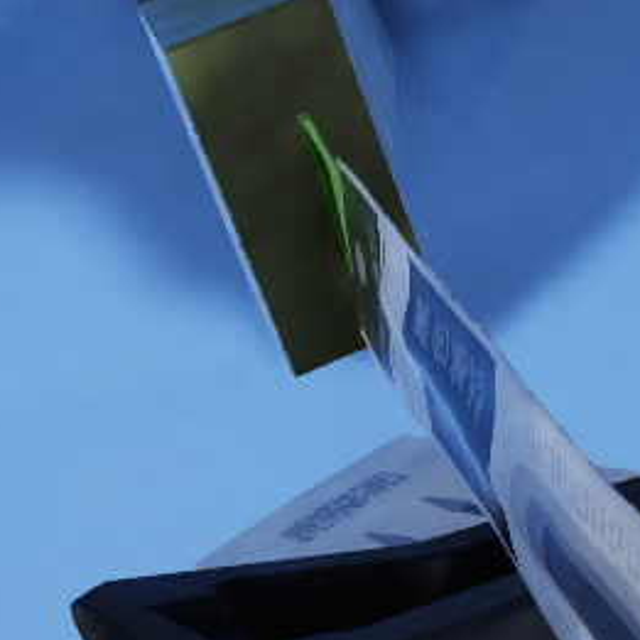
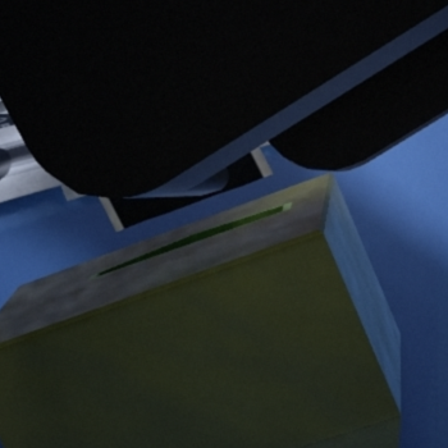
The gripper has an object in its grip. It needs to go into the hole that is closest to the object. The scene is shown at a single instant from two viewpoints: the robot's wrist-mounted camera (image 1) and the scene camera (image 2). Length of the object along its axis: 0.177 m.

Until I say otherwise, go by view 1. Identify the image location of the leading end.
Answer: (349, 246)
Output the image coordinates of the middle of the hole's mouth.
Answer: (345, 210)
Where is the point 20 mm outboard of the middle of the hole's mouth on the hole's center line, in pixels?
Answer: (380, 259)
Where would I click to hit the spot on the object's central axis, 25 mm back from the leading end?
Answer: (390, 303)
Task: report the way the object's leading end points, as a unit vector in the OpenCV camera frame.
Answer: [-0.24, -0.30, 0.92]
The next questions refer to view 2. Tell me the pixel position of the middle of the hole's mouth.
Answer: (189, 239)
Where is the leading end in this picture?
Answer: (192, 203)
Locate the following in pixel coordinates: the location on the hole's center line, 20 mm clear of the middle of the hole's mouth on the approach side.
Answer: (128, 108)
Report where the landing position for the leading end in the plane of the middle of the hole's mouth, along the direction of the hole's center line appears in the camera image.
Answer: (207, 237)
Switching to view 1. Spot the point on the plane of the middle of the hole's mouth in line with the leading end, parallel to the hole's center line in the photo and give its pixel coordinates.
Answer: (341, 234)
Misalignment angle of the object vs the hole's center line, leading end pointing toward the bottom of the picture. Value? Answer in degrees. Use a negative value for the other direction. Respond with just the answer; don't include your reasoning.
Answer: 3
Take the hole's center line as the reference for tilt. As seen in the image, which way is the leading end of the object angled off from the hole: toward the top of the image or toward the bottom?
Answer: bottom
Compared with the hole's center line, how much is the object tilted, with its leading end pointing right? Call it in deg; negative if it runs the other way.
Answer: 1
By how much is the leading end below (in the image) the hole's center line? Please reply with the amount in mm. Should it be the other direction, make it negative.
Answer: 3
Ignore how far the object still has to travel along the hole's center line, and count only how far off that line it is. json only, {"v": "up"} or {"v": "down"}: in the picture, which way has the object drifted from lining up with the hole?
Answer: {"v": "down"}
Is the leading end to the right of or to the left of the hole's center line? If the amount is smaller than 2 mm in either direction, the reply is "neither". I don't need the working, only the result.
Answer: neither
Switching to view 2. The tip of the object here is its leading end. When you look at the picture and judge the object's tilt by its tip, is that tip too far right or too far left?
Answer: The tip is too far right.
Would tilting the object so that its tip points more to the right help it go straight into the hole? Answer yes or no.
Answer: no
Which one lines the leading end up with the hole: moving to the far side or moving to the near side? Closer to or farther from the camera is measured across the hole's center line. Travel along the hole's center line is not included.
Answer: far side
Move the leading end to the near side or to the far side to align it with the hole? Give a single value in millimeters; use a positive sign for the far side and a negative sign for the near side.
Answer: 2
